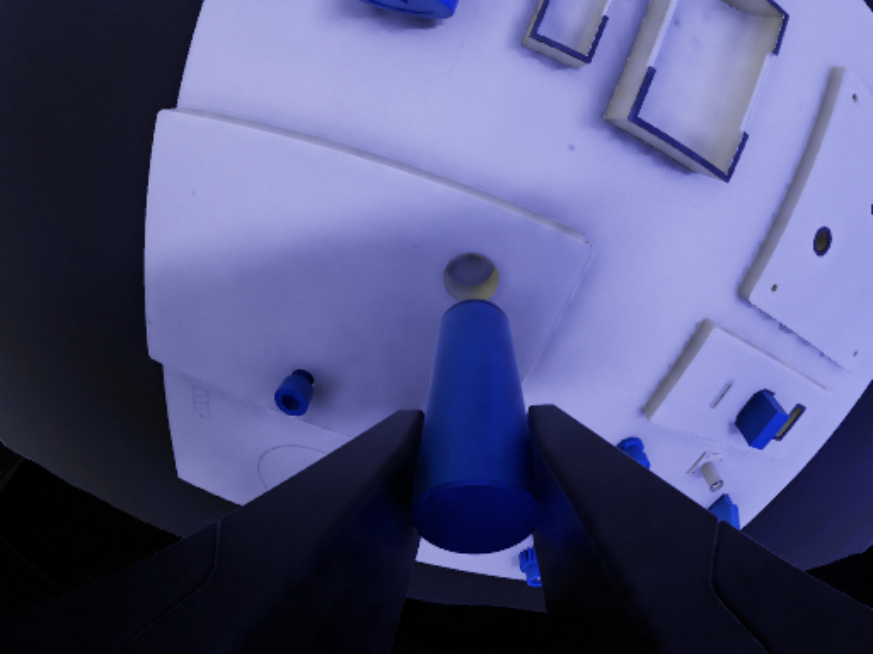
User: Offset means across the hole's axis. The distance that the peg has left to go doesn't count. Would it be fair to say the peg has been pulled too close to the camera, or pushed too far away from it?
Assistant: pulled
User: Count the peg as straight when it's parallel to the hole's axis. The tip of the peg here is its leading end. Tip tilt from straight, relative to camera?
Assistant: 2° away from the camera.
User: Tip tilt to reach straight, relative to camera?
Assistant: 2° toward the camera.
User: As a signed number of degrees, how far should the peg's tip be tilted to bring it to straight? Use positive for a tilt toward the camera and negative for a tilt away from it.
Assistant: +2°
